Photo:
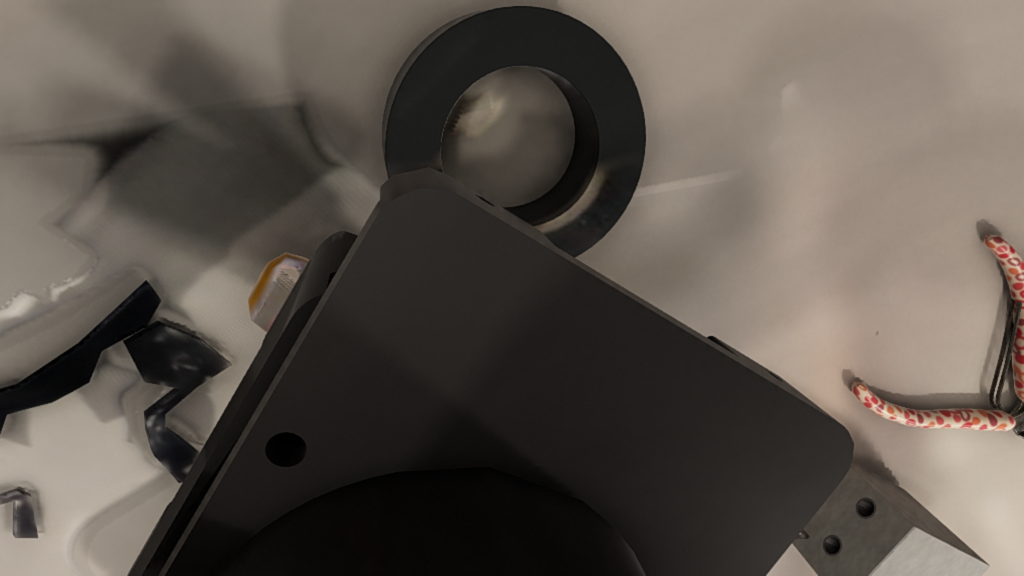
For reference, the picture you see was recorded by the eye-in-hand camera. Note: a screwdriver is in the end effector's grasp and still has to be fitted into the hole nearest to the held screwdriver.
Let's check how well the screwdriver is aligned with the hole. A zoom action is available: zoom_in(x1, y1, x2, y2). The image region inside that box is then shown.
zoom_in(770, 476, 870, 576)
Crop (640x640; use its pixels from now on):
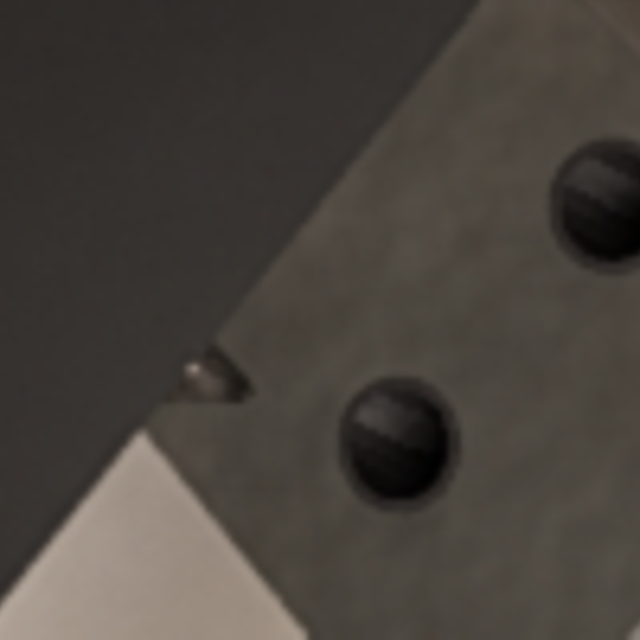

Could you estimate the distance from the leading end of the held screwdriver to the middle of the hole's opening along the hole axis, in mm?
12.9

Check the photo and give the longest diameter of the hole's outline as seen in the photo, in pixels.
114

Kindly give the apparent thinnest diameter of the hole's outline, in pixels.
100

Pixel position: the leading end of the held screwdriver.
(243, 389)

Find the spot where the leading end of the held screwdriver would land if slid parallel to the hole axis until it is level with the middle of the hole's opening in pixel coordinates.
(391, 457)

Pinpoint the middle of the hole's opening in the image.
(398, 444)

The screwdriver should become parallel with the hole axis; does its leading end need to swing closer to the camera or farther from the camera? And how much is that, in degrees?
0 deg

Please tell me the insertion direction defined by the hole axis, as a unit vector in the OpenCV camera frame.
[0.81, 0.44, 0.38]
